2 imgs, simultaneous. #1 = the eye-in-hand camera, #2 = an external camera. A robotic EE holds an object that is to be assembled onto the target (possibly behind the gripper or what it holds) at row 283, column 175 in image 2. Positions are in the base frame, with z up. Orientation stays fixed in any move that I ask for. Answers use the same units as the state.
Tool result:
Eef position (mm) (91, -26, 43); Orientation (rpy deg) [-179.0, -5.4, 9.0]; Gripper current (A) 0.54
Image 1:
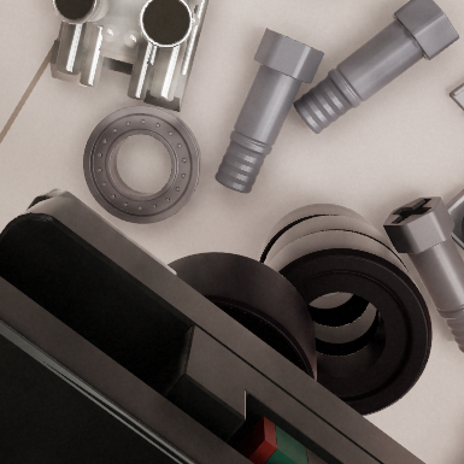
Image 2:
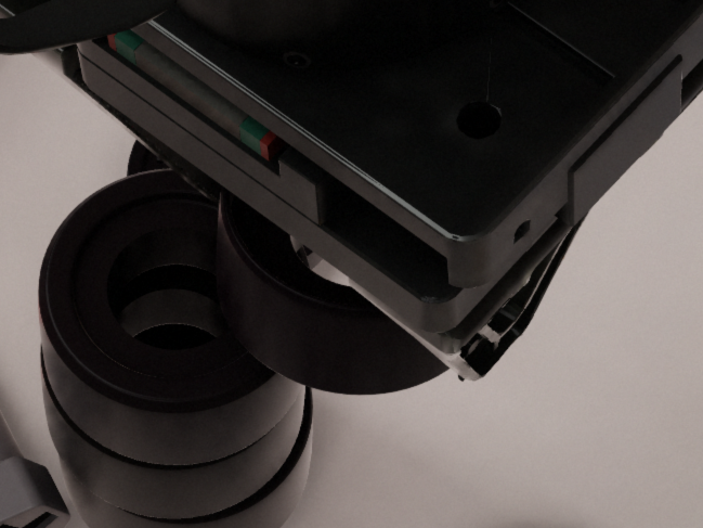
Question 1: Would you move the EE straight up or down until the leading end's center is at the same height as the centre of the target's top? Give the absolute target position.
(91, -26, 36)
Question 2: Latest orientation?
[-179.0, -5.4, 9.0]
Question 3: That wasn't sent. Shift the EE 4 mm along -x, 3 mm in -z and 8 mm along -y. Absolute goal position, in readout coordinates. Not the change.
(87, -34, 40)
